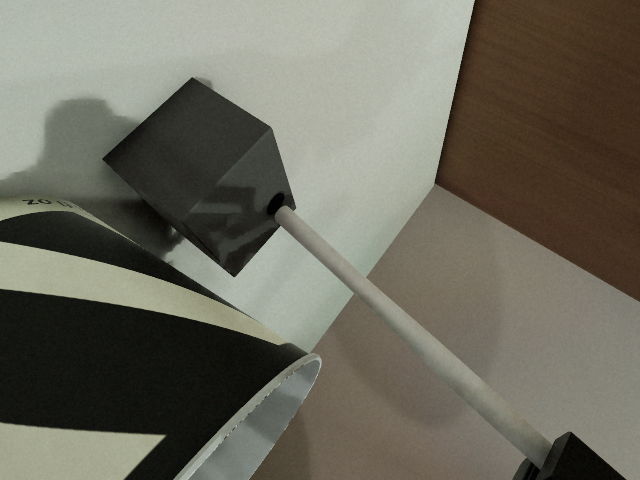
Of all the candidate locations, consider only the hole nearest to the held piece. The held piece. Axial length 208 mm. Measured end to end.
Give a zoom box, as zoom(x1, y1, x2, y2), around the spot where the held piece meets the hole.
zoom(240, 140, 350, 250)
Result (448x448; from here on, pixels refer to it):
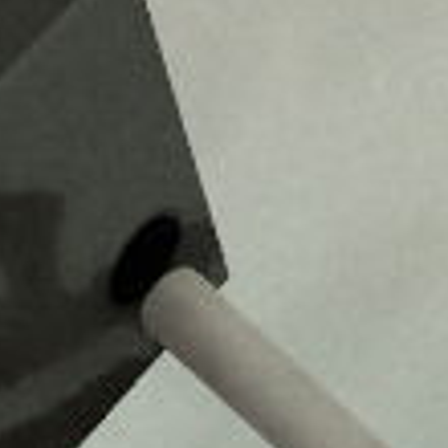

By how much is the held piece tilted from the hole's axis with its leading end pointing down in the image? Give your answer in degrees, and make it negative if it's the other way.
-6

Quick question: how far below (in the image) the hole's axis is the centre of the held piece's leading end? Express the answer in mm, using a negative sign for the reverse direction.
1.7

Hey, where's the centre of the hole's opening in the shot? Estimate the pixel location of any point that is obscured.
[144, 260]

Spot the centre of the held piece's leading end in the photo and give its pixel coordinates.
[169, 299]

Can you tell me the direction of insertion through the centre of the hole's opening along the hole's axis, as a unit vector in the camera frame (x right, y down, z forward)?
[-0.78, -0.55, 0.30]

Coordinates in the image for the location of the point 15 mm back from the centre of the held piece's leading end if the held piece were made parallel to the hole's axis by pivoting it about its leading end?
[287, 383]

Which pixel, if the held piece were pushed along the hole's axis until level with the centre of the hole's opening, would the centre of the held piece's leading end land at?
[132, 272]
